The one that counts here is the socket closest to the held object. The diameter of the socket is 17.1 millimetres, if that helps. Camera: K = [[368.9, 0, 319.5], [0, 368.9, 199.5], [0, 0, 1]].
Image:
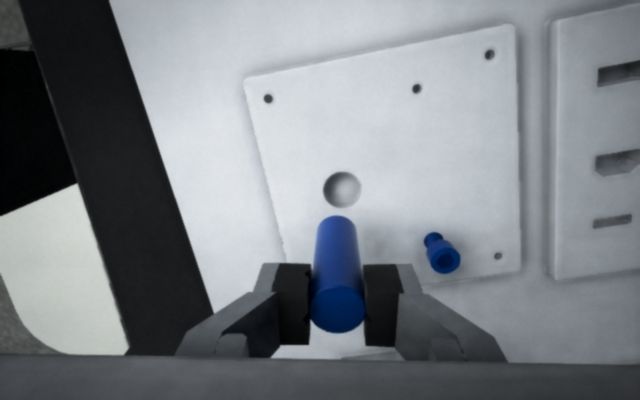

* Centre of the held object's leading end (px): (336, 233)
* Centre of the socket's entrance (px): (342, 190)
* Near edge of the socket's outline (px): (341, 171)
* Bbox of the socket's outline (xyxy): [323, 172, 361, 208]
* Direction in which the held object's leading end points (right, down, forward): [0.04, -0.35, 0.94]
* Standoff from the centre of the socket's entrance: 23.6 mm
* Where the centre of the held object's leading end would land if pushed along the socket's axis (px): (336, 212)
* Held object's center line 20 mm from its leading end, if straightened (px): (337, 257)

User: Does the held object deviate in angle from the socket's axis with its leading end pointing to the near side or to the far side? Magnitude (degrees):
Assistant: 1° to the near side

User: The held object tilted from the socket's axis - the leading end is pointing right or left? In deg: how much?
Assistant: 0°

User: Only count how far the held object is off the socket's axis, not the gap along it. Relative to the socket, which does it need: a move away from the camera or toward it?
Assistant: toward

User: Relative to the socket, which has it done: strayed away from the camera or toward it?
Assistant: away
